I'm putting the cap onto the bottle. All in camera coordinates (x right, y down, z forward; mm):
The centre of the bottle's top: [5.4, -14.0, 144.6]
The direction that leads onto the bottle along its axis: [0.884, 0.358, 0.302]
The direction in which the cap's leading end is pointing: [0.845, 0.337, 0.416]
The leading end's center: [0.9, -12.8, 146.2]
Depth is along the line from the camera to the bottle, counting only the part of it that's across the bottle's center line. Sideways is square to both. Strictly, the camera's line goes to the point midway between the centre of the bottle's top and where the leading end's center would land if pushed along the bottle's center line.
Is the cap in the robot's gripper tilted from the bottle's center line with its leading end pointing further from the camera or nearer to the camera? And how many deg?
7° further

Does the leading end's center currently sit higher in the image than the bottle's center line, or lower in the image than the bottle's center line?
Lower

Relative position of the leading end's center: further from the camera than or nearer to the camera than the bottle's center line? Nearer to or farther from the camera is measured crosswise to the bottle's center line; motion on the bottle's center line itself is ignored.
Further
